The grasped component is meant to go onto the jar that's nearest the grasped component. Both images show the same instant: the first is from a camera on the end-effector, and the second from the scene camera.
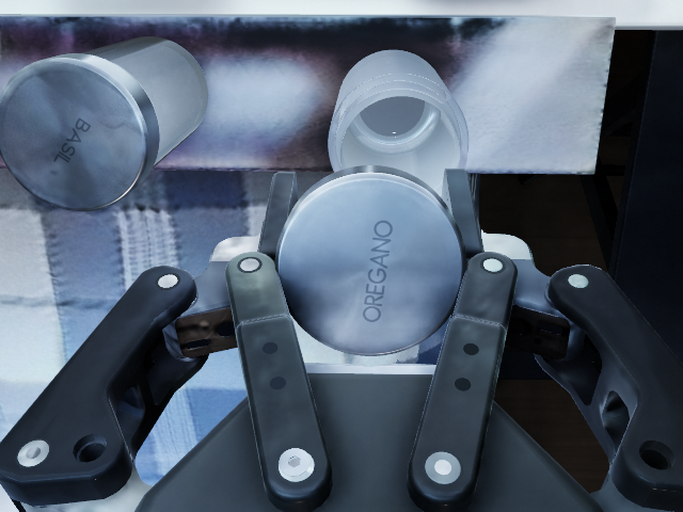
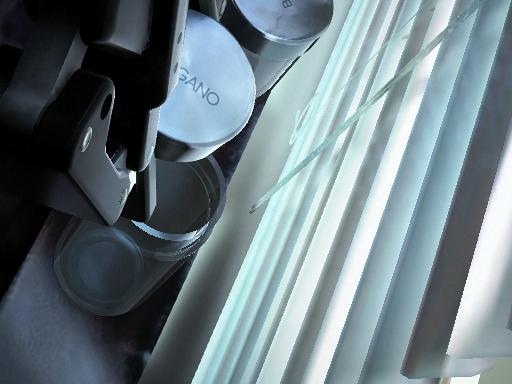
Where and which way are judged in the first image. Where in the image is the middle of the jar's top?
[400, 156]
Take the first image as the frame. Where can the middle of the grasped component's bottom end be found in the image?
[370, 253]
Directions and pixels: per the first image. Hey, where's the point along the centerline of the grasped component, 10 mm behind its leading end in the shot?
[370, 264]
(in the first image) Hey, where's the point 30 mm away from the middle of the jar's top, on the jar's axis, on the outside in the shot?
[405, 186]
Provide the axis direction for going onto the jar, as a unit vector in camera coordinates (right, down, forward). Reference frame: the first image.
[0.04, -0.37, 0.93]
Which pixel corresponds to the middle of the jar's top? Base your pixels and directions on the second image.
[171, 184]
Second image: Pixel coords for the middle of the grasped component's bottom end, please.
[169, 92]
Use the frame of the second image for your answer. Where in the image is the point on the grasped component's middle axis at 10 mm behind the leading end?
[182, 78]
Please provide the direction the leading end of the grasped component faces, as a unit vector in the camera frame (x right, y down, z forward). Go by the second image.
[-0.47, 0.32, 0.82]
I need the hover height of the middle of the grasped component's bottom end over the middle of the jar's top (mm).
34 mm
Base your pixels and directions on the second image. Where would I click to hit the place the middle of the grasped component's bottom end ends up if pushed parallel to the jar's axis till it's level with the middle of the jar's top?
[137, 140]
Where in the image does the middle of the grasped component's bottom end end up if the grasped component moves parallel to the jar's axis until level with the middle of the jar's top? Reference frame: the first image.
[369, 210]
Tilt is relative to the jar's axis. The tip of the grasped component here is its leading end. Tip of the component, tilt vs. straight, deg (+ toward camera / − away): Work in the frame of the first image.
-6°
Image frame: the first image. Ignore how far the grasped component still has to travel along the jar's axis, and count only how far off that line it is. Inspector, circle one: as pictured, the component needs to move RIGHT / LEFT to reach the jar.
Right
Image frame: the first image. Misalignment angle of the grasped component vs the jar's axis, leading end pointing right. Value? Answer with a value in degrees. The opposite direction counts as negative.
-1
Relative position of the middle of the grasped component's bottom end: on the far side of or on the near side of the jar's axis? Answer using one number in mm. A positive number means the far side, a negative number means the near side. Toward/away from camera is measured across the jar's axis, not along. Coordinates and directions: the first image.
+15
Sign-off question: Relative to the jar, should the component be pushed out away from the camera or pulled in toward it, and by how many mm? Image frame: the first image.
In toward the camera, 15 mm
